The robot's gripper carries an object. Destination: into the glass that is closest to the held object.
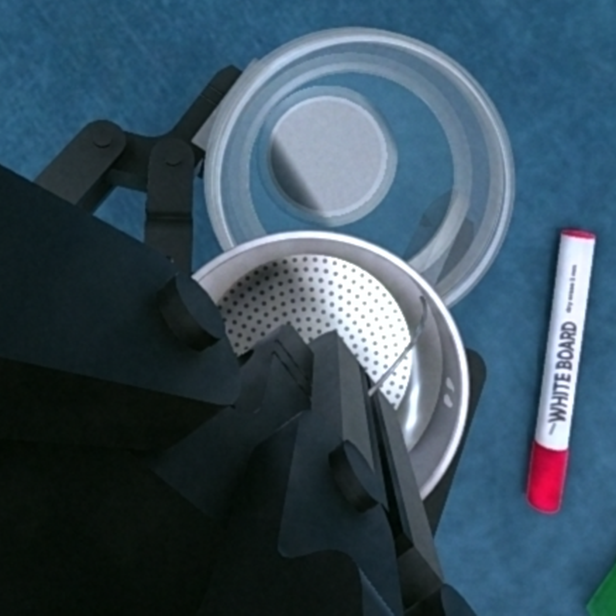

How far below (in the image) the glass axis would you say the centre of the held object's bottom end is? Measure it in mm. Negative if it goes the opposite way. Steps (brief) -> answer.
Leading end at (306, 358), glass at (364, 185)
Gap along the axis ≈ 13.0 mm
Pushed straight in, it lands at (305, 334)
Its miss has a component of 148.8 px down in the image
Scale that way ≈ 4.98 px/mm
Offset = 148.8 / 4.98 = 29.9 mm
Answer: 29.9
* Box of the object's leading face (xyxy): [187, 241, 423, 472]
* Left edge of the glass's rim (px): (223, 185)
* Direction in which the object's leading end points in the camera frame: [-0.06, -0.06, 1.00]
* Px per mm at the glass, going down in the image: 5.0
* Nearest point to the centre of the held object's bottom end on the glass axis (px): (372, 190)
